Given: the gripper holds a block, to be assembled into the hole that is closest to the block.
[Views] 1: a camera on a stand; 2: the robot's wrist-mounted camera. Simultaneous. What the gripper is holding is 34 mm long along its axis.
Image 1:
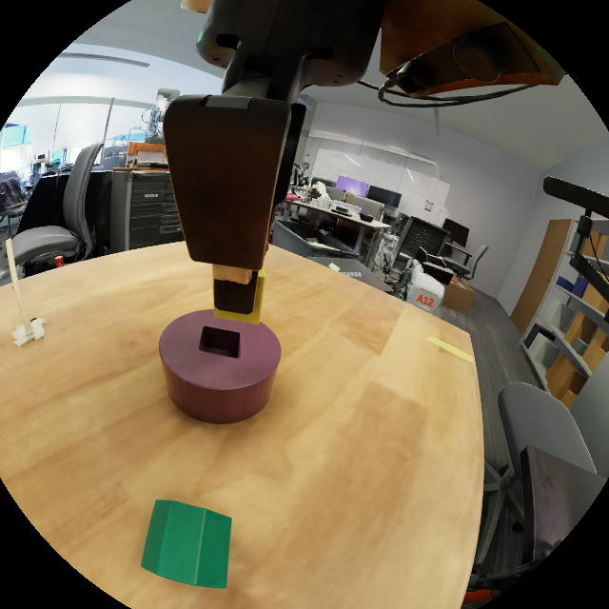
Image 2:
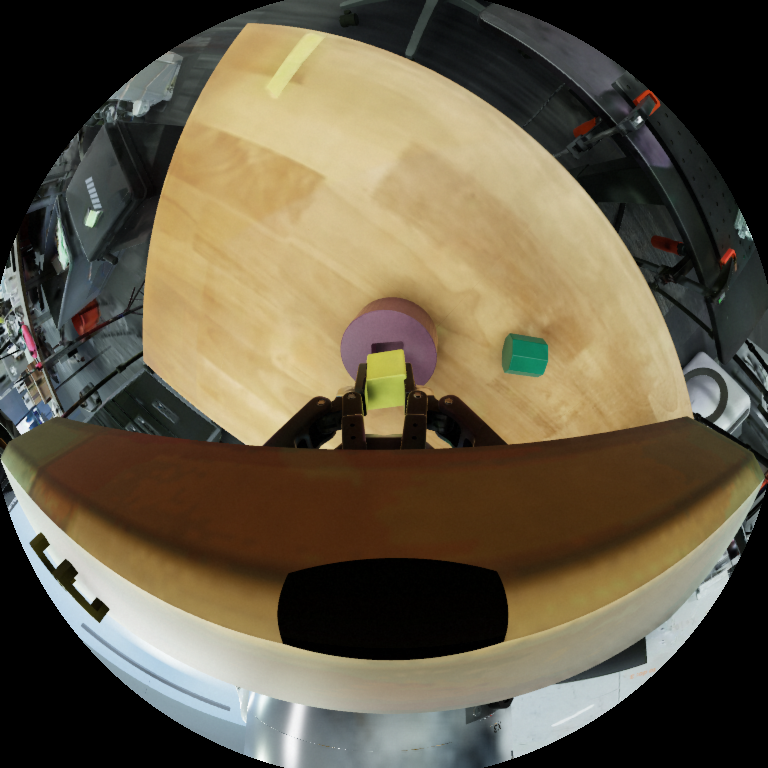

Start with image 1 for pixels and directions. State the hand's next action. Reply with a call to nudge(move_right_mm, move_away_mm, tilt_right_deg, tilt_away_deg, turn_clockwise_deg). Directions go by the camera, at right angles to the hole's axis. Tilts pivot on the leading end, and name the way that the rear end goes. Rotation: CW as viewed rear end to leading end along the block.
nudge(-9.8, 6.6, 3, 10, 0)
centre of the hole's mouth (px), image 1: (220, 341)
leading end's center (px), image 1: (237, 306)
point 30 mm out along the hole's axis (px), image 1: (222, 306)
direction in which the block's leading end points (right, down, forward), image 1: [-0.21, 0.77, 0.61]
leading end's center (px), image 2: (385, 366)
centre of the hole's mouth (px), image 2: (387, 356)
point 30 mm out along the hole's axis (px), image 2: (380, 374)
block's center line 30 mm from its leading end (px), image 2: (385, 389)
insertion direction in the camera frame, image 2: [0.19, -0.56, 0.81]
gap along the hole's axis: 35 mm
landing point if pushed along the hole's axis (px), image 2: (392, 347)
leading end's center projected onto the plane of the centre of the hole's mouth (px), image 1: (233, 348)
